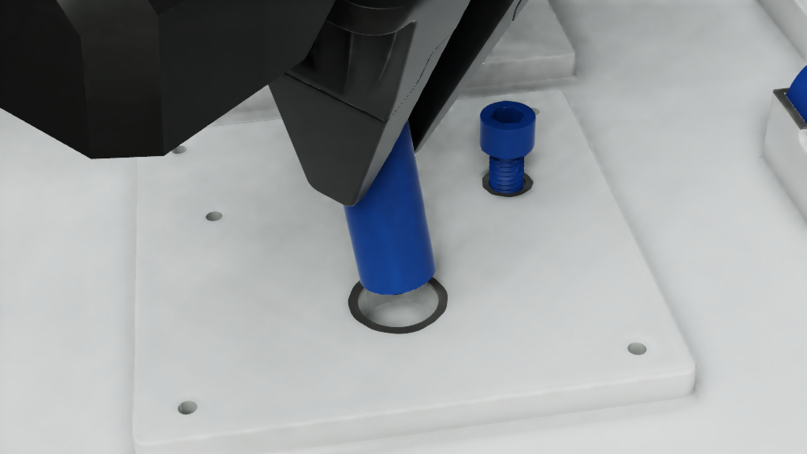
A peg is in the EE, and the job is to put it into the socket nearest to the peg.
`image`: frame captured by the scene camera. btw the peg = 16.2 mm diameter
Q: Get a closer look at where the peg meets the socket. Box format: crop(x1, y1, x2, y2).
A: crop(310, 140, 520, 350)
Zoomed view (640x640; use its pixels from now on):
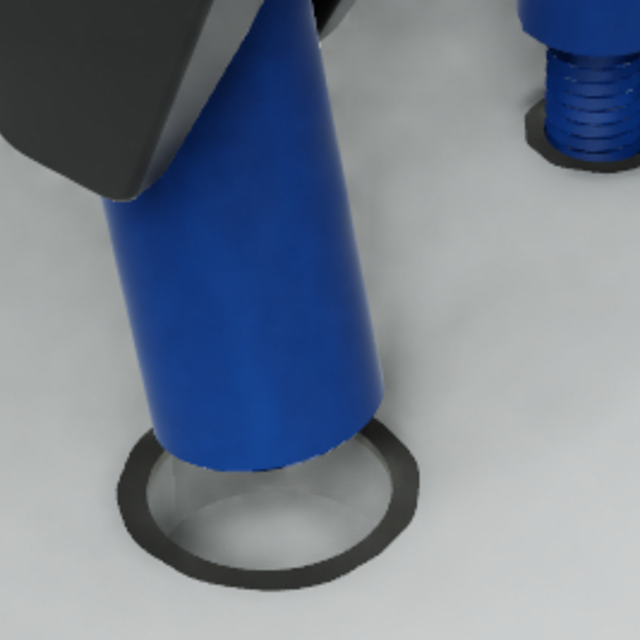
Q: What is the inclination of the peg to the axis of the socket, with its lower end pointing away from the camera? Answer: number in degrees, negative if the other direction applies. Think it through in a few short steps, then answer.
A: Lower end at [269, 408]
20 mm back along its center line: [217, 158]
If it were straight, that would be at [259, 172]
The difference has a component of 20.1 px farther from the camera
At about 8.95 px/mm, that's 20.1 / 8.95 = 2.2 mm
Its rear end leans asin(2.2 / 20) = 6° that way, so its lower end points closer to the camera
So: -6
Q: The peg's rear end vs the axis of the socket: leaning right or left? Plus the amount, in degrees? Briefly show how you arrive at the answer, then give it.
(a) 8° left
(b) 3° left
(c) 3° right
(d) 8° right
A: Lower end at [269, 408]
20 mm back along its center line: [217, 158]
If it were straight, that would be at [259, 172]
The difference has a component of 41.7 px left
At about 15.19 px/mm, that's 41.7 / 15.19 = 2.7 mm
Its rear end leans asin(2.7 / 20) = 8° that way, so its lower end points right
So: a
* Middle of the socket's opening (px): [269, 487]
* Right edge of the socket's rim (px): [393, 482]
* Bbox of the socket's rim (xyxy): [146, 410, 392, 568]
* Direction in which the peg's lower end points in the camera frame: [0.17, 0.84, 0.51]
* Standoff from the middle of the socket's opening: 7.1 mm
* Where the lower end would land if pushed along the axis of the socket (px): [272, 488]
